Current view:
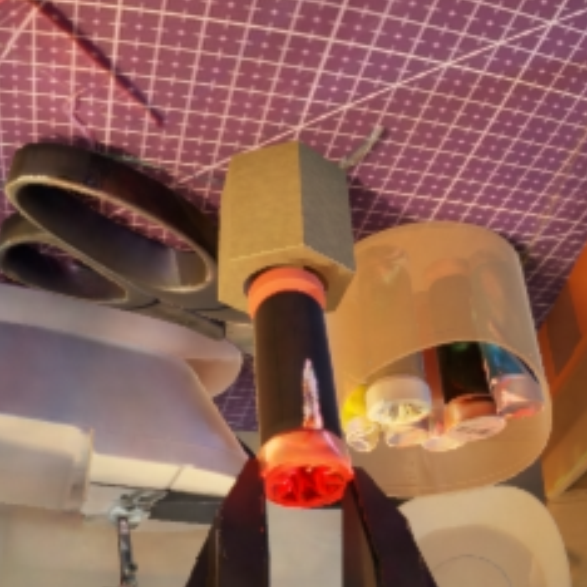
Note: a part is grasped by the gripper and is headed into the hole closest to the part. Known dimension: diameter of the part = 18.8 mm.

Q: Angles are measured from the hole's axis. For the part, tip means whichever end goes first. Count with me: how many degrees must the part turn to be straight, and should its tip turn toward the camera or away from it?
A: 14 degrees, toward the camera.
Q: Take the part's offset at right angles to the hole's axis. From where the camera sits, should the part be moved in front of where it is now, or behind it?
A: behind
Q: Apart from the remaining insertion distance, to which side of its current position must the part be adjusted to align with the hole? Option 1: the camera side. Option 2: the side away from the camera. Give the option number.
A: 2
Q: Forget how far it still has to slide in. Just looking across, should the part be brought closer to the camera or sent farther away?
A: farther away
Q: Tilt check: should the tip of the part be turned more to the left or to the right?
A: right
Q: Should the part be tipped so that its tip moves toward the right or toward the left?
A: Its tip should move toward the right.
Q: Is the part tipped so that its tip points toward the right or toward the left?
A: Its tip points toward the left.
